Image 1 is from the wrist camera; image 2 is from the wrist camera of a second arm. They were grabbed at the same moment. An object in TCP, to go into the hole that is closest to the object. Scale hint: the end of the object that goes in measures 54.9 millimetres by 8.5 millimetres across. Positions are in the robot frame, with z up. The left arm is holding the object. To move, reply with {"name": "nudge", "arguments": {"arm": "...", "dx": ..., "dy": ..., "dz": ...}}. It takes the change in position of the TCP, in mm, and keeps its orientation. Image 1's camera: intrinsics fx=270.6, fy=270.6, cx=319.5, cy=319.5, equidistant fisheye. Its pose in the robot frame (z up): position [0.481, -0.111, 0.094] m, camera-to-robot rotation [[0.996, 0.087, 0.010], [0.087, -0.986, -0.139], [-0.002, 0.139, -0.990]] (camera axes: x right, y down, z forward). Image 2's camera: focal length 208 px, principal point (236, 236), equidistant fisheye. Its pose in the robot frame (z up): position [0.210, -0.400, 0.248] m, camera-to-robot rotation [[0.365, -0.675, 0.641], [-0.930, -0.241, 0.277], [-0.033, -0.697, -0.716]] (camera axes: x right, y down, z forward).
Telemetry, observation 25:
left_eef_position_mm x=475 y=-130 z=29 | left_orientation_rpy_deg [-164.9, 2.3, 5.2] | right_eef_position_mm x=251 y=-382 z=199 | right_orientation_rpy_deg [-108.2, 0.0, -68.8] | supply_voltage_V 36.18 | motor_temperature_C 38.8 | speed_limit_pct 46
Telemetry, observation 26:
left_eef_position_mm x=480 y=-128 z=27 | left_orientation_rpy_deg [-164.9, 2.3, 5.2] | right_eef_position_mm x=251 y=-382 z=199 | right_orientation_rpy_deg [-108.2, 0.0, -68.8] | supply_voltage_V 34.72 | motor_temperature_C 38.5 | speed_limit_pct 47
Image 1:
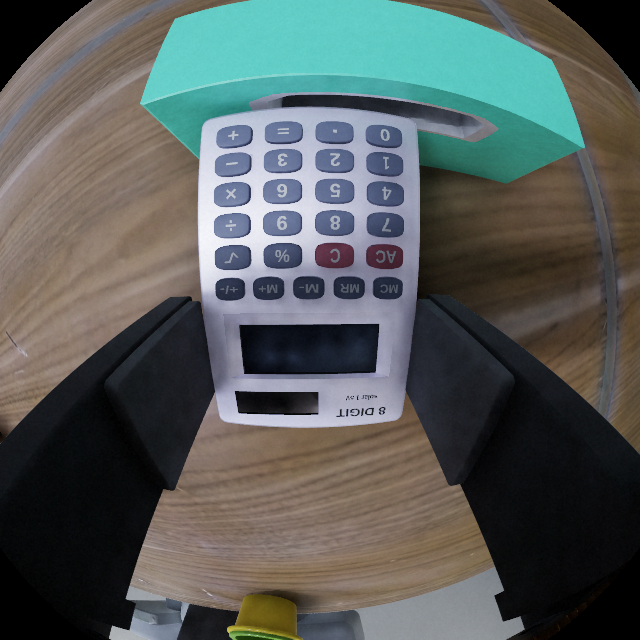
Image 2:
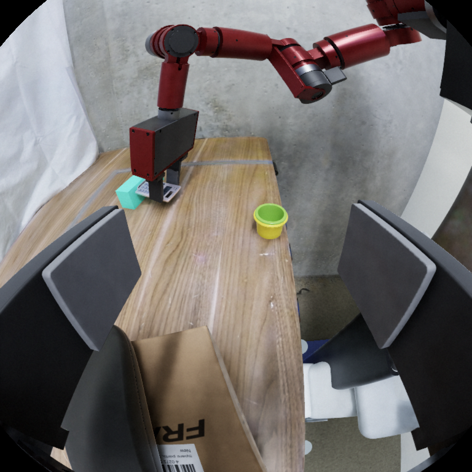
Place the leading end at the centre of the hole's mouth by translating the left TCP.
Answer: {"name": "nudge", "arguments": {"arm": "left", "dx": 19, "dy": 3, "dz": -1}}

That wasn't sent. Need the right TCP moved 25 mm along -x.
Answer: {"name": "nudge", "arguments": {"arm": "right", "dx": -25, "dy": 0, "dz": 0}}

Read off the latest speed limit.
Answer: 47%
